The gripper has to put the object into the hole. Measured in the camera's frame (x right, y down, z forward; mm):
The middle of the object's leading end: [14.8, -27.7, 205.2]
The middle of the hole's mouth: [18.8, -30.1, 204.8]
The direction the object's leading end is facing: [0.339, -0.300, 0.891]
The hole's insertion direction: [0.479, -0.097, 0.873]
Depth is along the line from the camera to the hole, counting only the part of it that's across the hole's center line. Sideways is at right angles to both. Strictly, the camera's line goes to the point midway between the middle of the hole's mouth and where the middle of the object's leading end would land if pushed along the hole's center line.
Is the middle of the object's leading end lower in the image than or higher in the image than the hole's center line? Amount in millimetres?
2.6 mm lower
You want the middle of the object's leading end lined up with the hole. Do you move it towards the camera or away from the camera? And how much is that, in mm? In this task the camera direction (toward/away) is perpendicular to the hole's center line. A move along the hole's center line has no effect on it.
3.4 mm towards
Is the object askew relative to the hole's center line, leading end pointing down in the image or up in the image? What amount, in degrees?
11° up
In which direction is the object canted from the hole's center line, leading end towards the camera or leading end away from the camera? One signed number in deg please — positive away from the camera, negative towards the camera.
9
